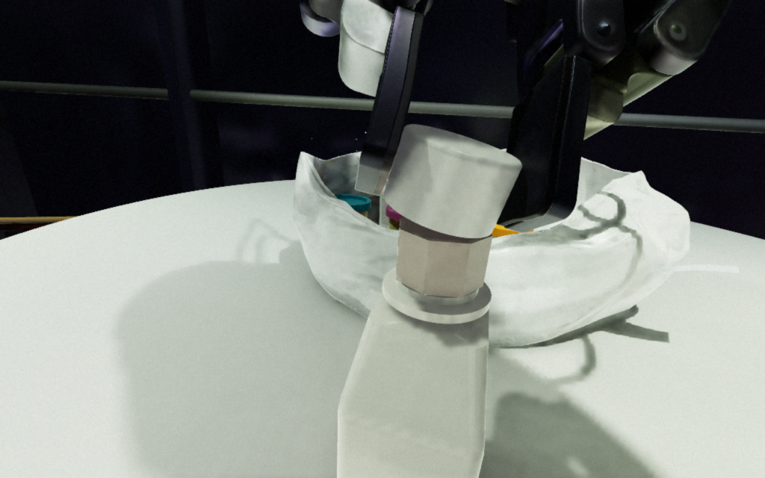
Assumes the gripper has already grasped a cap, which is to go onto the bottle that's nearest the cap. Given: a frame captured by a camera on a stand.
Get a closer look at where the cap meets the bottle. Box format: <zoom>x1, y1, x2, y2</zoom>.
<zoom>340, 80, 550, 290</zoom>
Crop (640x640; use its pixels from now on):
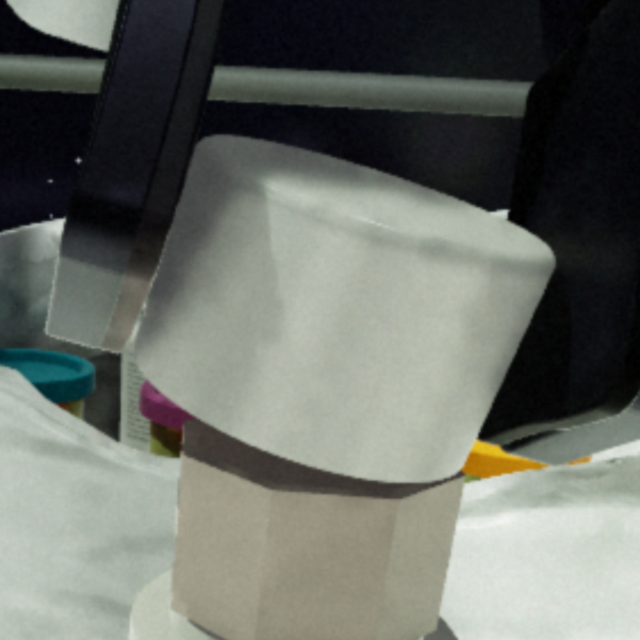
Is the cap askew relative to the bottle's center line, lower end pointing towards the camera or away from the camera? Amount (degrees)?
5° away
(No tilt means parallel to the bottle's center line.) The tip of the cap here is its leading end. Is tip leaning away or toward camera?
away
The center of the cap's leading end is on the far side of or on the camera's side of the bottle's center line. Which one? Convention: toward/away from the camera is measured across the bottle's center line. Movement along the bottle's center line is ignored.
Far side
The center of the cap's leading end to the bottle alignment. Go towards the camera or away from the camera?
Towards
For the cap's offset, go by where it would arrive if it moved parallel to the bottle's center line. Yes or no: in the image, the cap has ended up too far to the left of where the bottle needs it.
Yes
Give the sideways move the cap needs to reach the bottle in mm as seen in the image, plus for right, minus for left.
+2.1 mm
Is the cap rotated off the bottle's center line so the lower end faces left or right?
Left
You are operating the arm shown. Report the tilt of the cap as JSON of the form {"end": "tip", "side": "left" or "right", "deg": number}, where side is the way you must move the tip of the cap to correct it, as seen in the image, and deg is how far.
{"end": "tip", "side": "right", "deg": 13}
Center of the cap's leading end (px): [298, 393]
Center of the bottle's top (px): [316, 444]
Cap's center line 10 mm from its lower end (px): [340, 285]
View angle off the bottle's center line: 73°
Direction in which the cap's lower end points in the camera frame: [-0.26, 0.85, 0.45]
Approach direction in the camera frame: [-0.06, 0.94, 0.34]
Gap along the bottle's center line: 3.9 mm
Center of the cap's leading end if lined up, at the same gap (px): [322, 401]
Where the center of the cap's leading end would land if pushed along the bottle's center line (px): [293, 435]
